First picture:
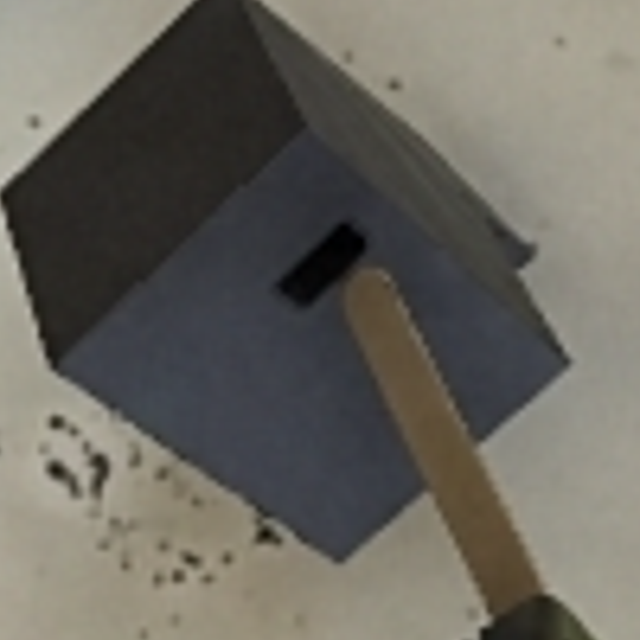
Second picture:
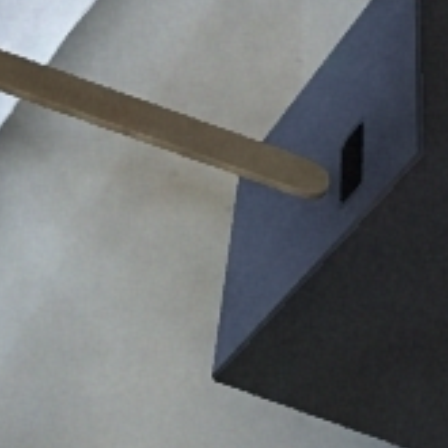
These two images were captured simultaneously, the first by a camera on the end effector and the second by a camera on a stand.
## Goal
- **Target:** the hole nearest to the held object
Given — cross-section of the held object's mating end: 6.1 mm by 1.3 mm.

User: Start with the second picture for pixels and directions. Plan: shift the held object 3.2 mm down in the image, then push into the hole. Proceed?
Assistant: No. That move goes the wrong way. Swing the held object's back end 4 degrees up in the image and 9 degrees toward the camera, pivoting on its leading end. Turn it 8 degrees clockwise, as seen from its back end. Shift the held object 3.2 mm up in the image. Then guide it straight in.
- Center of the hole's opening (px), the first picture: [323, 266]
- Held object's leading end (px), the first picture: [357, 277]
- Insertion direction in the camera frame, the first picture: [-0.32, -0.63, 0.71]
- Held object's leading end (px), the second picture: [327, 185]
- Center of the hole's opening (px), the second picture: [351, 163]
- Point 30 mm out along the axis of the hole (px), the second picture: [81, 40]
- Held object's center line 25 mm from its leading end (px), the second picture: [95, 102]
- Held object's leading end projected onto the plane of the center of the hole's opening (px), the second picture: [337, 190]
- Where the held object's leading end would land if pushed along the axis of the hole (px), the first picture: [354, 270]
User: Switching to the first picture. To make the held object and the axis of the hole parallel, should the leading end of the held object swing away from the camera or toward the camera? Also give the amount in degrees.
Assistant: Away, 10 degrees
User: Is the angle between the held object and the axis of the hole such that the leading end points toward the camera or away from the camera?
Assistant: Toward
